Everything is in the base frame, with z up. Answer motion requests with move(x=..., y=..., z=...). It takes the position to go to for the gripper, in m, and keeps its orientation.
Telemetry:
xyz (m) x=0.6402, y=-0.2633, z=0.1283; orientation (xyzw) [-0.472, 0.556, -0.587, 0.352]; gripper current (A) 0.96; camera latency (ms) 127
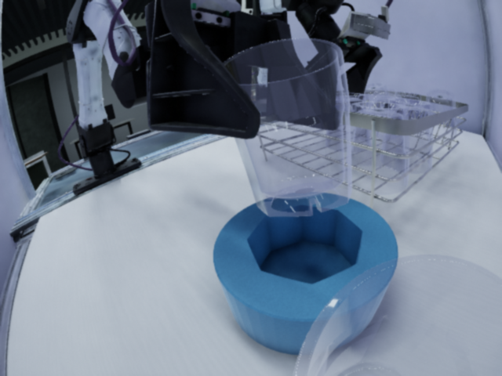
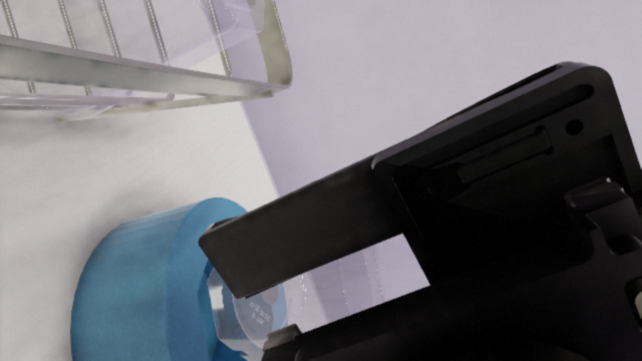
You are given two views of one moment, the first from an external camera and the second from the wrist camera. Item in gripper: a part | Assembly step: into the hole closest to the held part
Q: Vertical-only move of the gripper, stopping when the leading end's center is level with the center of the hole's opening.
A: move(x=0.6402, y=-0.2633, z=0.1091)

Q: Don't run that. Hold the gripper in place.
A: move(x=0.6402, y=-0.2633, z=0.1283)
